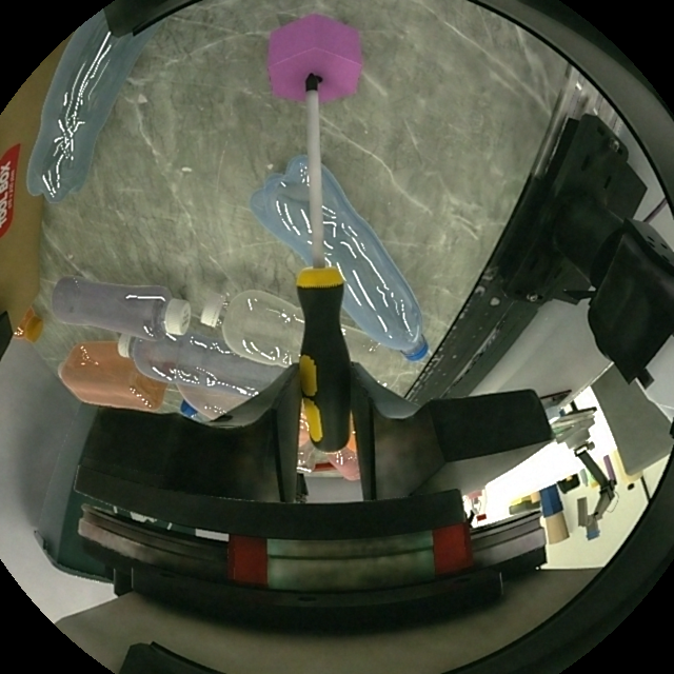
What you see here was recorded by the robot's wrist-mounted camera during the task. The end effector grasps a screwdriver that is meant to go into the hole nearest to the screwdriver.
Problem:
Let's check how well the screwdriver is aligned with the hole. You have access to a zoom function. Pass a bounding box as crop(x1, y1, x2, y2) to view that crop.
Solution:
crop(260, 40, 370, 150)
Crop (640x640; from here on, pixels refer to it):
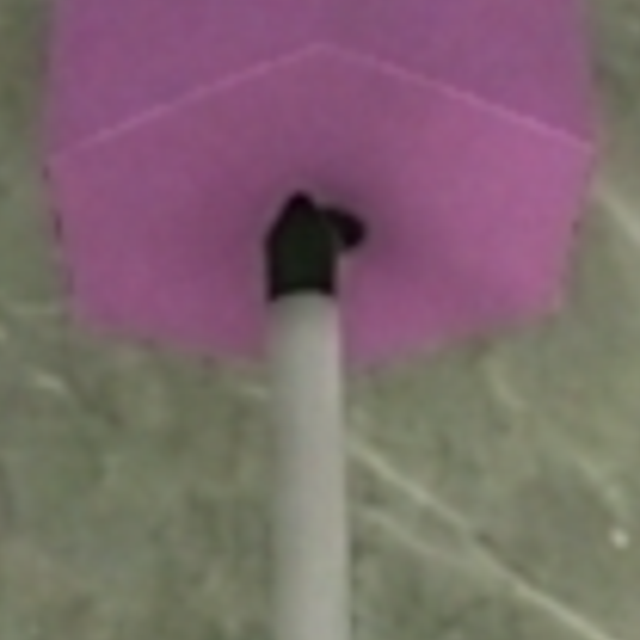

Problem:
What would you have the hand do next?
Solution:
Swing the screwdriver's tail end 8° closer to the camera, pivoting on its leading end. Shift the screwdriver 1.6 mm right and 6.2 mm farther from the camera. Then guide it straight in.
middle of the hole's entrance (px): (318, 233)
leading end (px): (299, 197)
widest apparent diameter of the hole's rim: 86 px
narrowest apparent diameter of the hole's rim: 48 px
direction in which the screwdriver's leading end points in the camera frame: [-0.04, -0.93, -0.37]
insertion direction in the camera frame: [-0.04, -0.97, -0.23]

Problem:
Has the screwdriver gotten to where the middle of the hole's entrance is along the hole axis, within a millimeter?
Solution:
yes
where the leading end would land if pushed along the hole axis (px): (299, 192)
